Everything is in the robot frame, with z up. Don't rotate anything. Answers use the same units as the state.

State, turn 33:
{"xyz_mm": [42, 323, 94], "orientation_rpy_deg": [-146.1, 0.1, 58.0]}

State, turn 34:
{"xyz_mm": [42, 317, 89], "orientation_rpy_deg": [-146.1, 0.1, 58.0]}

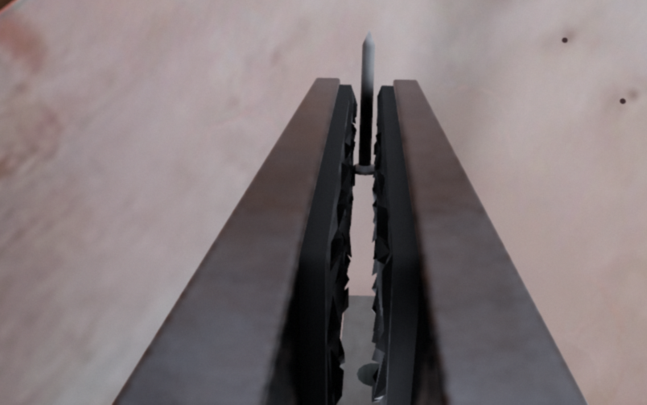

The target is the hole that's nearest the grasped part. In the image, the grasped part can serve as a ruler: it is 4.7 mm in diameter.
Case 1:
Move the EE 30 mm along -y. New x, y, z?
[42, 287, 89]
